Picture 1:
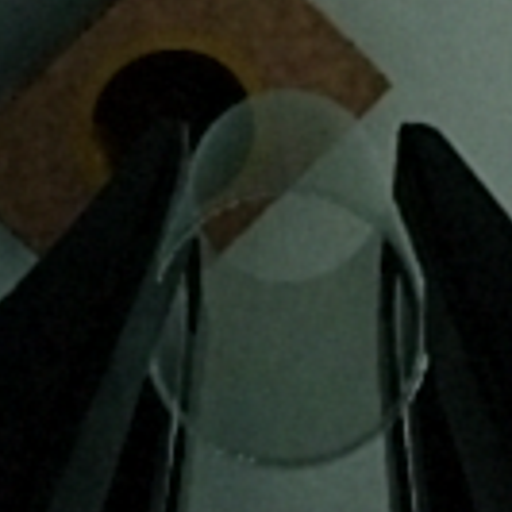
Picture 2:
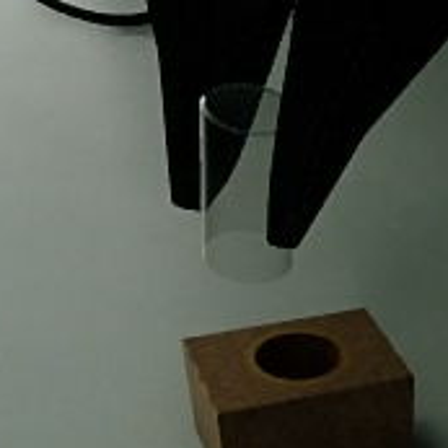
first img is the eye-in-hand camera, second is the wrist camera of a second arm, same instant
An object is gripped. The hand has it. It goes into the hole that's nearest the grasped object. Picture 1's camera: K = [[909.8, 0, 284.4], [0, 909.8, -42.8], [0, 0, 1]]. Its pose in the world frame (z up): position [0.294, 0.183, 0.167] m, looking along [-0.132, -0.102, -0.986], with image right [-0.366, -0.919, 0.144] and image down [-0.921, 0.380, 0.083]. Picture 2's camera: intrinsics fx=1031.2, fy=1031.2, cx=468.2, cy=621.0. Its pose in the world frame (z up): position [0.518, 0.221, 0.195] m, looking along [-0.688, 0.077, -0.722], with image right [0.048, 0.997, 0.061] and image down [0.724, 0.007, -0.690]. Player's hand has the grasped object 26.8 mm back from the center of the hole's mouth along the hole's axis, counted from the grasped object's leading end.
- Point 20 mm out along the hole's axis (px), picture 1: (177, 172)
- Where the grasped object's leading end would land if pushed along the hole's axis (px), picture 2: (256, 345)
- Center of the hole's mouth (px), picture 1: (173, 130)
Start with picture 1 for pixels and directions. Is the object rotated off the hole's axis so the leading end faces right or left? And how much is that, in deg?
Right, 7°
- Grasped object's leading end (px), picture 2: (247, 256)
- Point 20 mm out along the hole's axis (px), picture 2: (294, 291)
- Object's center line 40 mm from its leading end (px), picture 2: (250, 109)
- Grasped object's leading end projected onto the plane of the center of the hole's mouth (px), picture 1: (260, 127)
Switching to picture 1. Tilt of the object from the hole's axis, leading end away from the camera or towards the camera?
Away
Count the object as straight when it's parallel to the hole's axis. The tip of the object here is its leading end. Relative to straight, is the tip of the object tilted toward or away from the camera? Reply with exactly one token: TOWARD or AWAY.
AWAY
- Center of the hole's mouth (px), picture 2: (298, 355)
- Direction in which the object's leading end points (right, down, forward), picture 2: [-0.18, 0.60, 0.78]
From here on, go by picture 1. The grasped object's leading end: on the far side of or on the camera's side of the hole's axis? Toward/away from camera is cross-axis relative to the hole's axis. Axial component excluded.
Far side
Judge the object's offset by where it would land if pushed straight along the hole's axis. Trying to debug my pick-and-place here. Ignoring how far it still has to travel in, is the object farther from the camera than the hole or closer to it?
Farther
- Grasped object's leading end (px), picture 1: (286, 185)
